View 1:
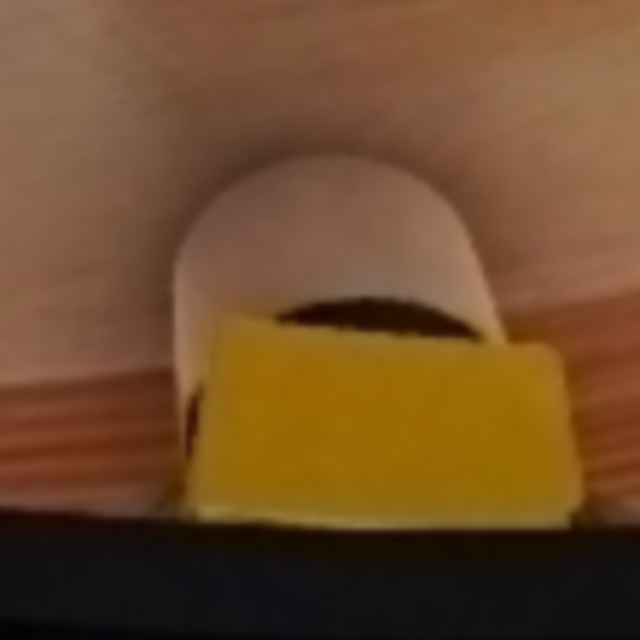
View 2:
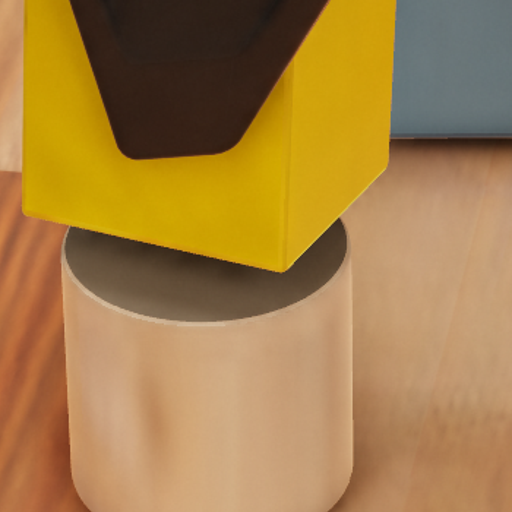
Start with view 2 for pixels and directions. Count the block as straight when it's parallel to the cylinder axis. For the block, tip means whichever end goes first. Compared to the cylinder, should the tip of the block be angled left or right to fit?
Right.

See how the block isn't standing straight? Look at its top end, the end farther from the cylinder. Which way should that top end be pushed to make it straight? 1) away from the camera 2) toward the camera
2
